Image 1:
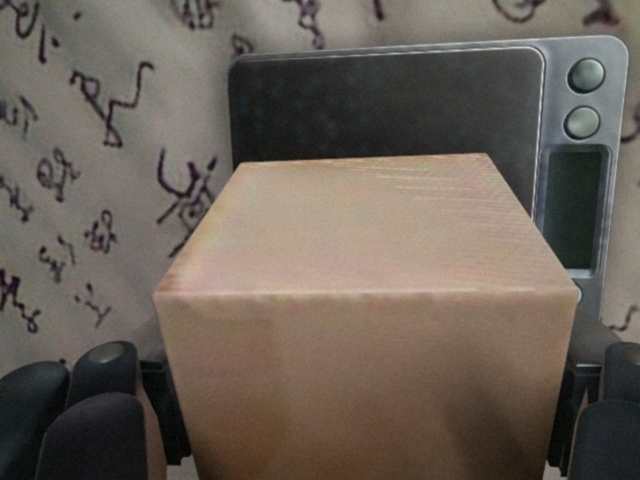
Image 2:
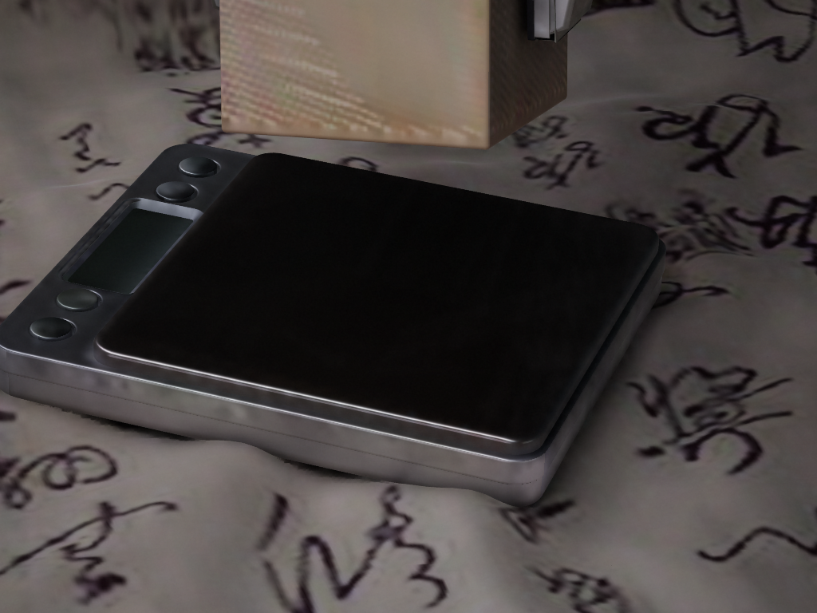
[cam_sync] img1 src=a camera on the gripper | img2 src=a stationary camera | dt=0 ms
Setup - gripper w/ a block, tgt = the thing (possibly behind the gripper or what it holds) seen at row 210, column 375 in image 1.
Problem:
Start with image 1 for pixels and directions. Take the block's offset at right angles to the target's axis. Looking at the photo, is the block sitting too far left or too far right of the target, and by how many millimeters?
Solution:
Too far right, 1.8 mm
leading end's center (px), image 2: (398, 115)

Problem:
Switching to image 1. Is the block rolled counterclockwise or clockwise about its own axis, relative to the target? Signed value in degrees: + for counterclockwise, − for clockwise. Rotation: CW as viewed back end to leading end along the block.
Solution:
0
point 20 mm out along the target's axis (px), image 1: (366, 223)

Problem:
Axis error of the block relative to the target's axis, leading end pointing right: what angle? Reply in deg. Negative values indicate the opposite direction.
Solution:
-8
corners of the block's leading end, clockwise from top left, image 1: (239, 161), (487, 151), (470, 350), (266, 350)
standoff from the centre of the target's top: 37.8 mm
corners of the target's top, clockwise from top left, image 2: (259, 145), (666, 228), (535, 445), (84, 344)
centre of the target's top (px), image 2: (386, 283)
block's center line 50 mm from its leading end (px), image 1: (362, 401)

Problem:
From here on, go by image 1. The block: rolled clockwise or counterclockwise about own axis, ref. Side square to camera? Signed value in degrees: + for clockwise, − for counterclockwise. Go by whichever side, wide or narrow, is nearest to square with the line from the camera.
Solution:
-2
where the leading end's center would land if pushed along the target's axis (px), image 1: (379, 232)
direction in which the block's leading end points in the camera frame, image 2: [0.00, 0.97, 0.25]
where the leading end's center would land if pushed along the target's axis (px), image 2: (390, 267)
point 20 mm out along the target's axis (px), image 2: (390, 204)
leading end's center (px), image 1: (363, 263)

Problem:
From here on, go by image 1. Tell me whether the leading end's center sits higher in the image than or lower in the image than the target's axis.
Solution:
lower

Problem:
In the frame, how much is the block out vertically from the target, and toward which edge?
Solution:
7.2 mm, toward the bottom edge

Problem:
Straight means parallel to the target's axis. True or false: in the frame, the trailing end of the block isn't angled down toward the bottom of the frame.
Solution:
False

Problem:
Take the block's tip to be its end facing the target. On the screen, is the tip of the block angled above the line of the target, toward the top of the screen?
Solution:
Yes
